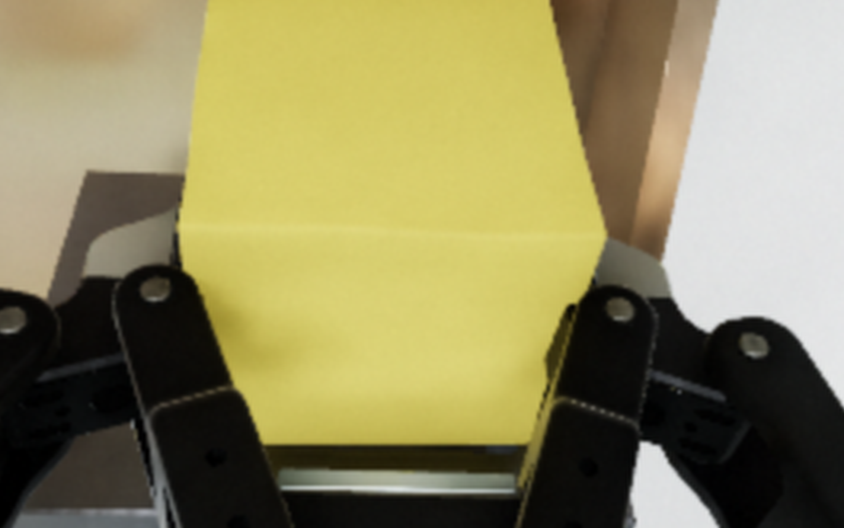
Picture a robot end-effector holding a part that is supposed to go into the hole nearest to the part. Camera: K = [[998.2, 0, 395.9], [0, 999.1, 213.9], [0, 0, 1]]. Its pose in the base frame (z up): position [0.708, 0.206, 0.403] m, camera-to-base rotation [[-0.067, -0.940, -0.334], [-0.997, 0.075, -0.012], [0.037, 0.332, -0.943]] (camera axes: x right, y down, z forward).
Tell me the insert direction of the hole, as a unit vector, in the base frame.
[-0.91, 0.12, -0.40]
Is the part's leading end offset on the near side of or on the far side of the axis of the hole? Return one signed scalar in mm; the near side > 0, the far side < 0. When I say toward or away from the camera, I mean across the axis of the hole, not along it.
0.4
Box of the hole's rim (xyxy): [178, 209, 518, 453]
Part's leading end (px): (365, 311)
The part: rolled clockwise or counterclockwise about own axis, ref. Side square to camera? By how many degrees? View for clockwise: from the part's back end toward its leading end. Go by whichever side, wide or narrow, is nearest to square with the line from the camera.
Counterclockwise, 6°
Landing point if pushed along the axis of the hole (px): (364, 321)
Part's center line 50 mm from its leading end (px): (382, 132)
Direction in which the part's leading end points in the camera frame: [-0.08, 0.66, 0.74]
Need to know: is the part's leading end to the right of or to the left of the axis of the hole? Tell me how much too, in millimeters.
Right, 2.6 mm
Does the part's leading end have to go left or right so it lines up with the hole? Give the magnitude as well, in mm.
Left, 2.6 mm
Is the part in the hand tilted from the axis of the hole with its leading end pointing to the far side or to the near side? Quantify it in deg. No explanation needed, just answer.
Far side, 5°
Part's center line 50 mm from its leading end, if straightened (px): (380, 114)
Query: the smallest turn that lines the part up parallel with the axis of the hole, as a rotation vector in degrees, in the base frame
[0, 5, 1]
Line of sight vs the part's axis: 36°
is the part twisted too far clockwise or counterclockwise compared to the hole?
counterclockwise
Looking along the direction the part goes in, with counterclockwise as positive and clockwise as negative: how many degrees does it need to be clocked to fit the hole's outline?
-2°
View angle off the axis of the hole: 41°
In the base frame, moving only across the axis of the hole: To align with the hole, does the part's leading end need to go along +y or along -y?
+y
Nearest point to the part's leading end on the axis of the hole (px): (352, 309)
